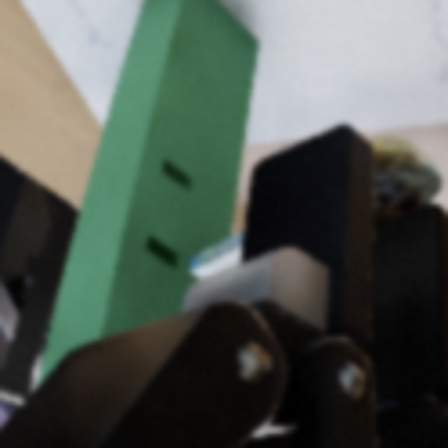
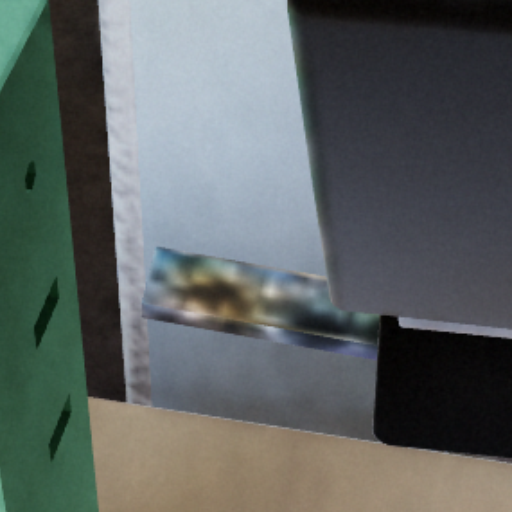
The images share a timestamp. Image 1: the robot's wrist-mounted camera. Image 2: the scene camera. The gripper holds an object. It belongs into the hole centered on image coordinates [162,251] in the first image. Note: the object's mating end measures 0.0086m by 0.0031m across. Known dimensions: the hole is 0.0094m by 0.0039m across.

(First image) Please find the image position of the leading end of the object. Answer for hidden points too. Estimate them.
(203, 271)
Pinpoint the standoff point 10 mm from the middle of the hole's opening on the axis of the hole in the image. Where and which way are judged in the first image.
(195, 239)
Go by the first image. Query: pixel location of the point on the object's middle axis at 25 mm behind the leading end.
(298, 223)
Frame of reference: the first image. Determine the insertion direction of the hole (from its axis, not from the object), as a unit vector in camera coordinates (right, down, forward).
[-0.83, 0.32, 0.45]
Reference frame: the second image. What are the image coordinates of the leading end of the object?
(147, 281)
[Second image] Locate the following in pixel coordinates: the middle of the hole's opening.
(46, 312)
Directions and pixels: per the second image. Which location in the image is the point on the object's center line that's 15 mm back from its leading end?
(274, 305)
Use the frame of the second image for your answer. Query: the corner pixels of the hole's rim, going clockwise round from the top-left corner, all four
(56, 274), (59, 297), (36, 350), (33, 327)
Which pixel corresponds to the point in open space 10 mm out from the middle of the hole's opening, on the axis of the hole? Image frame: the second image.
(125, 325)
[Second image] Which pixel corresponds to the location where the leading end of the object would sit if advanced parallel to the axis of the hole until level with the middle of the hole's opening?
(39, 264)
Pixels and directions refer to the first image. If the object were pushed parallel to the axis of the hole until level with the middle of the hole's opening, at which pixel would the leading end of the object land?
(157, 286)
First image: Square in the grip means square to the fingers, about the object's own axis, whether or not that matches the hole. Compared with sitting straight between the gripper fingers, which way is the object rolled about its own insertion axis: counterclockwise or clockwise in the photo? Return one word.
counterclockwise
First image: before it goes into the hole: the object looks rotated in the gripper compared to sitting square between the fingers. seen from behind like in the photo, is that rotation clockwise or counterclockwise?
counterclockwise
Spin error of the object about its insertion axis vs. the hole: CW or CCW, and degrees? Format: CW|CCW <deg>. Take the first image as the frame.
CCW 10
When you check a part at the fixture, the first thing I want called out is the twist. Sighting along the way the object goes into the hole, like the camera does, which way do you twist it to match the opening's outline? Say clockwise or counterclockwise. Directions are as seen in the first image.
clockwise
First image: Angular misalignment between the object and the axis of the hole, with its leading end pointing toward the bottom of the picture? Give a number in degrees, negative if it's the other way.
+6
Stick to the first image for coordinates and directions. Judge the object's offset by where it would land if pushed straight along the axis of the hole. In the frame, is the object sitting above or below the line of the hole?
Below
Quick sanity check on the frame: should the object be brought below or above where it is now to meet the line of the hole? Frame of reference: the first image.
Above
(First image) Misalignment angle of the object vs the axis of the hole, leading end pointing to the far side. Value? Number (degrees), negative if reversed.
-1
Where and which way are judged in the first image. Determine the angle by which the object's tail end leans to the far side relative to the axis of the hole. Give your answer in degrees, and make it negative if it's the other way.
+1
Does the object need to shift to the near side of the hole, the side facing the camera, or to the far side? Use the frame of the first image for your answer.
far
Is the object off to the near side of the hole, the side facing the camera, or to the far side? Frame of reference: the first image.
near
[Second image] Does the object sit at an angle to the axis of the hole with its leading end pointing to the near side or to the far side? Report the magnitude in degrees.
6° to the near side
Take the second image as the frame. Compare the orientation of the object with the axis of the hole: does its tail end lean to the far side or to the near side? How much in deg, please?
6° to the far side
